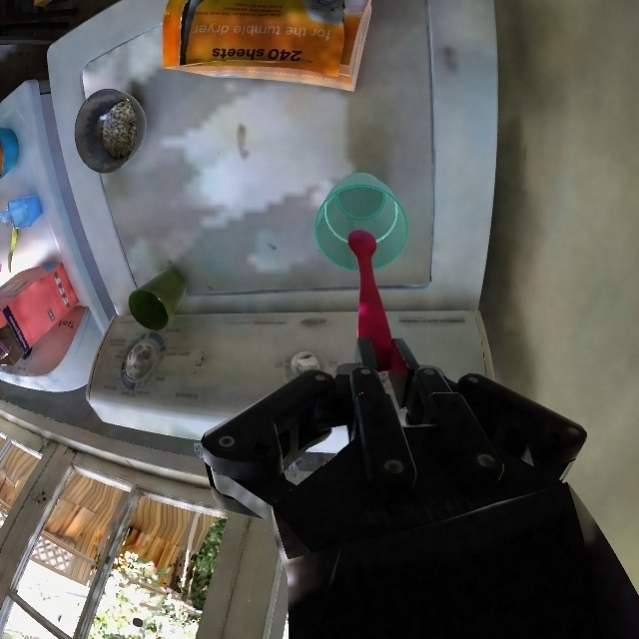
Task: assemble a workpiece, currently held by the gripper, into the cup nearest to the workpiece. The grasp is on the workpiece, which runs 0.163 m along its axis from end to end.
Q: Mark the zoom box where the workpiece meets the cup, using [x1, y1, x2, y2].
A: [280, 160, 430, 310]
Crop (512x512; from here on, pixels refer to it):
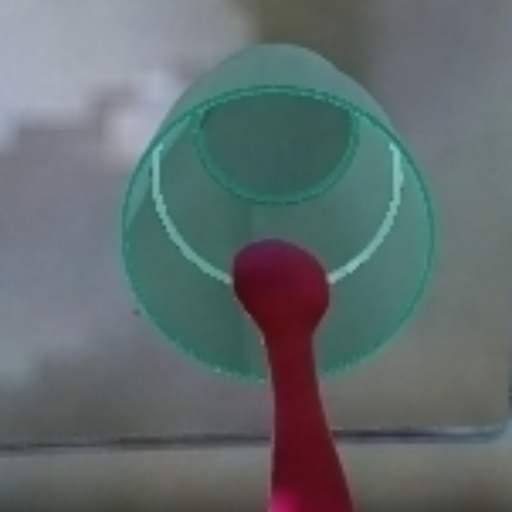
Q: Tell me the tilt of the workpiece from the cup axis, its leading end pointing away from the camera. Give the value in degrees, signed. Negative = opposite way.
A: -7
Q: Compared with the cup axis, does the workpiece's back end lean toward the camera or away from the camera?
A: Away
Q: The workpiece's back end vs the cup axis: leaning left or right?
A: Right
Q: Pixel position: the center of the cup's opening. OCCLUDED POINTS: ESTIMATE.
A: [277, 240]
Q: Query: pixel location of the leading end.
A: [277, 241]
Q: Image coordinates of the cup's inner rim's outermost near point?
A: [277, 91]
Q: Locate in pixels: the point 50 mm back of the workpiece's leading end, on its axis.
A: [289, 336]
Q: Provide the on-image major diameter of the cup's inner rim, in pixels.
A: 302 px
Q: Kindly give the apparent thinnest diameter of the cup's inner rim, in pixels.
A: 282 px
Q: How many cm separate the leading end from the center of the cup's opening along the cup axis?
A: Unclear from this far: roughly 0 to 2.3 cm. A closer look would help.
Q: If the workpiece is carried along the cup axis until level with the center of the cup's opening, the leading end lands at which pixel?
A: [277, 240]
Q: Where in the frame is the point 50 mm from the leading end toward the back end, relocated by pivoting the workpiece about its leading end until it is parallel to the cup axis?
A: [276, 314]
